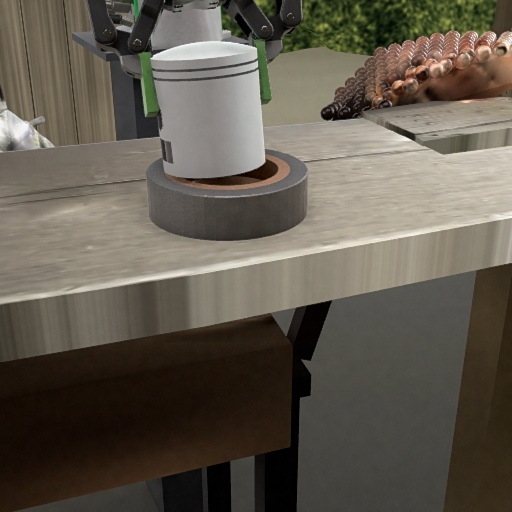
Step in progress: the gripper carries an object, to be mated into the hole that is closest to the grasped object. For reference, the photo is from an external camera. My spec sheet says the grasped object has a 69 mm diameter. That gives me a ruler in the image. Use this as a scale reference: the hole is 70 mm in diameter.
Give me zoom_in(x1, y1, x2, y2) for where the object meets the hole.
zoom_in(110, 0, 350, 240)
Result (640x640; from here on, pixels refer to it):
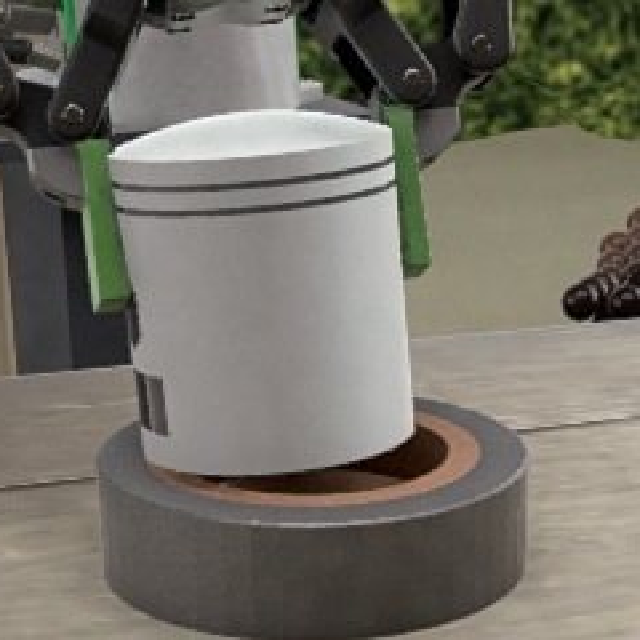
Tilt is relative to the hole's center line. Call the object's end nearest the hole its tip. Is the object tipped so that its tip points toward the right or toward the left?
Its tip points toward the right.
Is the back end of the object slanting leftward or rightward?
It slants leftward.
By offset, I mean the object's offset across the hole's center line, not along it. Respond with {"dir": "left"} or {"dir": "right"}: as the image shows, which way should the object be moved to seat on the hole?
{"dir": "right"}
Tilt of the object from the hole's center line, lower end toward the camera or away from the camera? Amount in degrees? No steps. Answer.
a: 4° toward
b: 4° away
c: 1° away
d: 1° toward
a
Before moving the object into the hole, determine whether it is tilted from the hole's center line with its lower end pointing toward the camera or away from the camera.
Toward
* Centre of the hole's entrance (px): [313, 449]
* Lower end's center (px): [279, 438]
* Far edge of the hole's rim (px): [311, 409]
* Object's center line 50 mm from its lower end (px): [259, 240]
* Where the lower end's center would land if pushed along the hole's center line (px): [279, 451]
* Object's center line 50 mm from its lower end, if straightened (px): [274, 241]
